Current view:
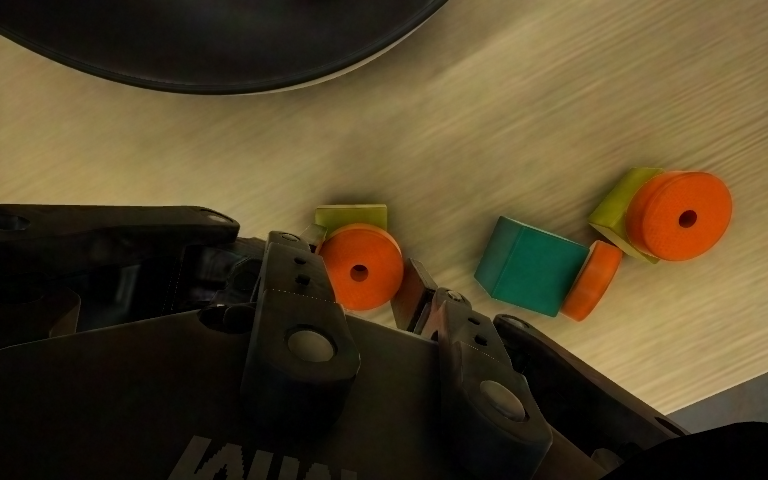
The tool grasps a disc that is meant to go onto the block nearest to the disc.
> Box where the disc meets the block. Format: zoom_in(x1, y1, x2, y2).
zoom_in(250, 170, 440, 360)
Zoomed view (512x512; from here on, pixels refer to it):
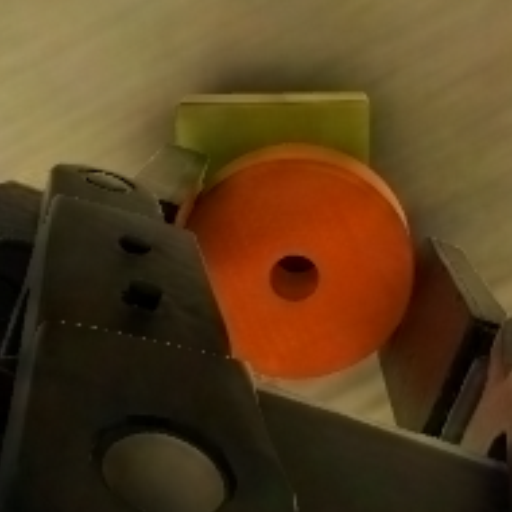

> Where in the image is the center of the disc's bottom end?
(297, 250)

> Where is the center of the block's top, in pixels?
(274, 193)

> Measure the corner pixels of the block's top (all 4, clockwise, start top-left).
(172, 103), (370, 100), (371, 278), (183, 282)

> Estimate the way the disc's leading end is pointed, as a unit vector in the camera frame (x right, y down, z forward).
[-0.03, -0.33, 0.94]

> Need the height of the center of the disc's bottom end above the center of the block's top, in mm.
3.8 mm

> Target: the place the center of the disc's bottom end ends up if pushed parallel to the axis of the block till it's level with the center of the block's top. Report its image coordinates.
(297, 243)

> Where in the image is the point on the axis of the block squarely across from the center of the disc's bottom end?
(273, 199)

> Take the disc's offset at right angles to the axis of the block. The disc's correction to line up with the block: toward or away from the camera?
Toward

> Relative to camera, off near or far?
Far

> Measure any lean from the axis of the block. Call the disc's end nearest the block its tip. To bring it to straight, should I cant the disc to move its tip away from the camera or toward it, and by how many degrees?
Tip away from the camera, 5°

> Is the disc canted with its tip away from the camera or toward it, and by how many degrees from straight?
Tip toward the camera, 5°

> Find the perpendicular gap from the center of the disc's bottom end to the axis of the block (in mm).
9.3 mm
